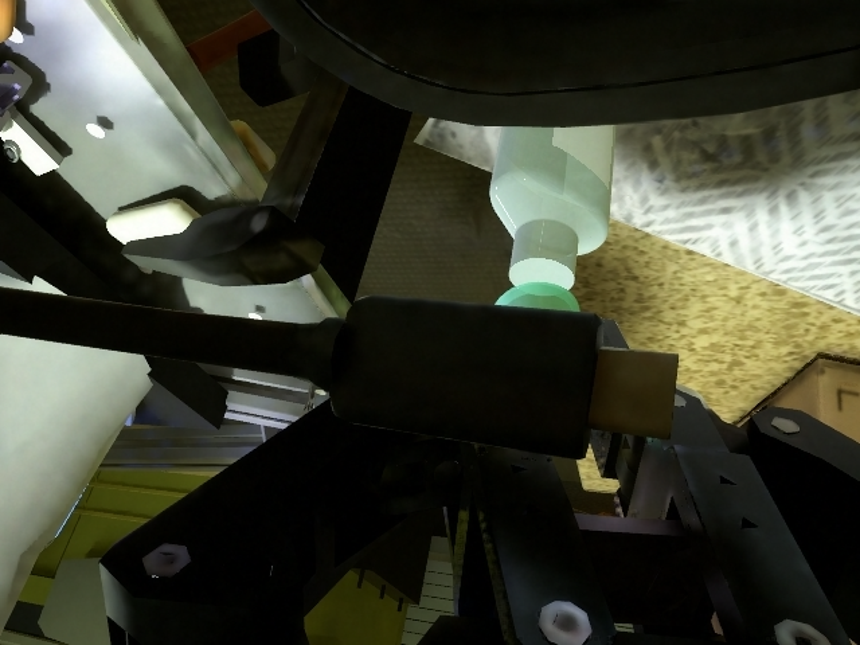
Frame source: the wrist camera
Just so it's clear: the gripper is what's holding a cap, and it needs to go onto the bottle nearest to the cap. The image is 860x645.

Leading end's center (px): [535, 314]
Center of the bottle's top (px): [541, 277]
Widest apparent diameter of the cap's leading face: 88 px
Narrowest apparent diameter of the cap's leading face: 63 px
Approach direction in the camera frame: [0.19, -0.85, 0.50]
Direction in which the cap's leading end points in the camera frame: [0.03, -0.69, 0.73]
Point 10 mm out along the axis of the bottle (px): [537, 308]
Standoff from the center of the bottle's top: 13.1 mm
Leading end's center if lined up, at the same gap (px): [535, 318]
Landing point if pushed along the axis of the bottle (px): [540, 273]
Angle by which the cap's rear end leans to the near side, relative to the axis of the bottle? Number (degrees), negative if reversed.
16
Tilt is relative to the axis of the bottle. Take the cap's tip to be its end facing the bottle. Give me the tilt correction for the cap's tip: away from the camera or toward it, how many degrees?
Toward the camera, 16°
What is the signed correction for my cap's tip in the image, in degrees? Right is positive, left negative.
10°
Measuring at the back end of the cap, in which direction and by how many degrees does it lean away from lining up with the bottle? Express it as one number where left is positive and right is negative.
-10°
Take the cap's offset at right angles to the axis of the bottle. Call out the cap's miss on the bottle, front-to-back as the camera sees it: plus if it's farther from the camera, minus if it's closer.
-2.1 mm
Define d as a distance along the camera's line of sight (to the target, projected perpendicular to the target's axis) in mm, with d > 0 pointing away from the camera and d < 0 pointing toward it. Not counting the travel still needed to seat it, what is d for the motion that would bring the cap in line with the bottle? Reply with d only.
2.1
